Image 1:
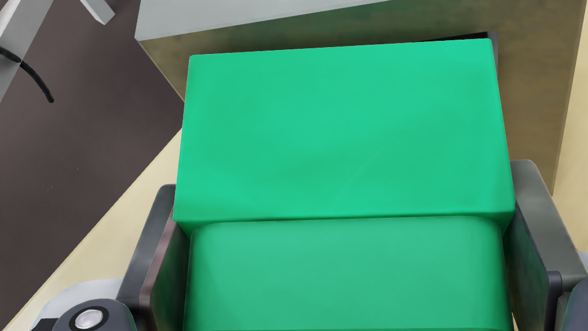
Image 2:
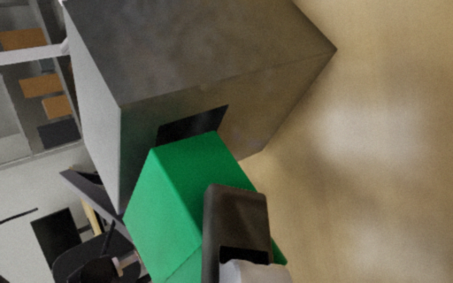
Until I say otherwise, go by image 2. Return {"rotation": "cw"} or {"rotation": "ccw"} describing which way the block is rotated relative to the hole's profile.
{"rotation": "cw"}
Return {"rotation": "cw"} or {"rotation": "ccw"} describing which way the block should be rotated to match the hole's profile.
{"rotation": "ccw"}
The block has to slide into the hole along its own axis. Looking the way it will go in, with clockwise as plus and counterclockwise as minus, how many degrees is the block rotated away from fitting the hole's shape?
+9°
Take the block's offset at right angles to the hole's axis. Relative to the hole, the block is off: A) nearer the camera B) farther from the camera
A
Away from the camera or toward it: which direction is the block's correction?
Away from the camera.
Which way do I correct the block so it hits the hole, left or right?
right
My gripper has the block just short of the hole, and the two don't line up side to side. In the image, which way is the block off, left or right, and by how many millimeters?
Left, 12.7 mm
